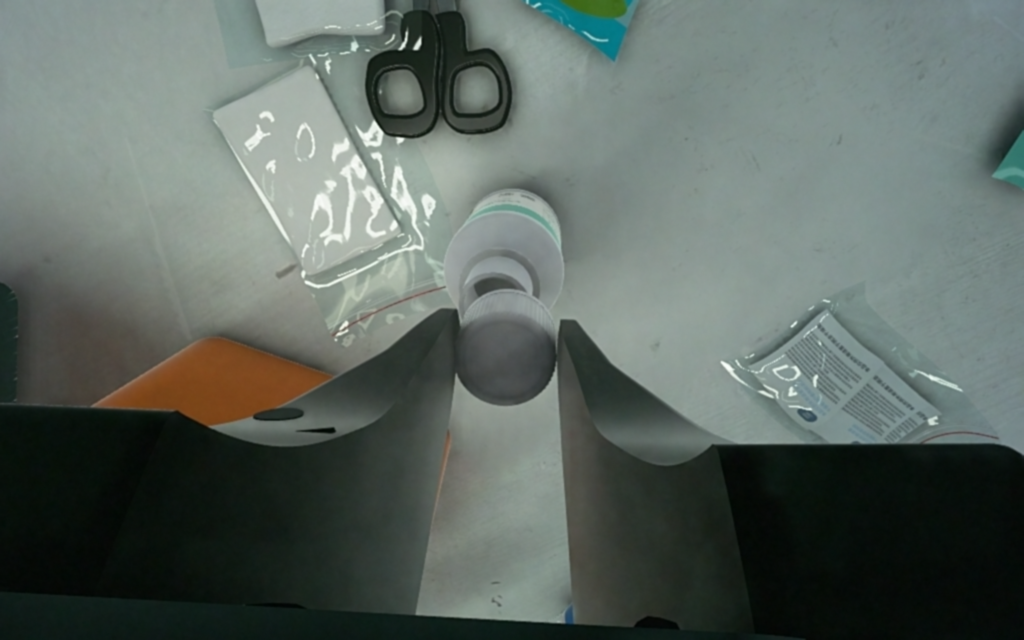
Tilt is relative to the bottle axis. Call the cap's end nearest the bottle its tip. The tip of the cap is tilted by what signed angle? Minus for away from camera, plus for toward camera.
-3°
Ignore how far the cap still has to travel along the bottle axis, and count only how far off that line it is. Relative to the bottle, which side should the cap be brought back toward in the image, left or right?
Left
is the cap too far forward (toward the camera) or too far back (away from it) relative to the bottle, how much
too far back, 3 mm
